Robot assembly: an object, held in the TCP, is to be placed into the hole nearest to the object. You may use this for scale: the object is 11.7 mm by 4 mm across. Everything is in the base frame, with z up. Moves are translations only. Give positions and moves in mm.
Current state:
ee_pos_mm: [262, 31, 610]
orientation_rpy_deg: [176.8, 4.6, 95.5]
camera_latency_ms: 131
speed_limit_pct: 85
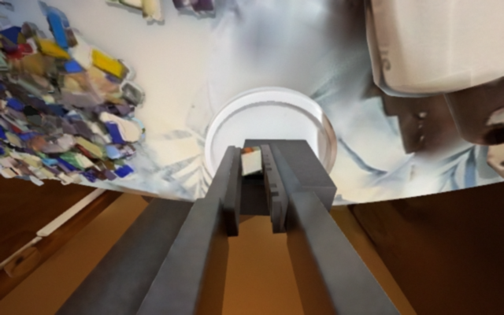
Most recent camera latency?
131 ms

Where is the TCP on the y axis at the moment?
31 mm
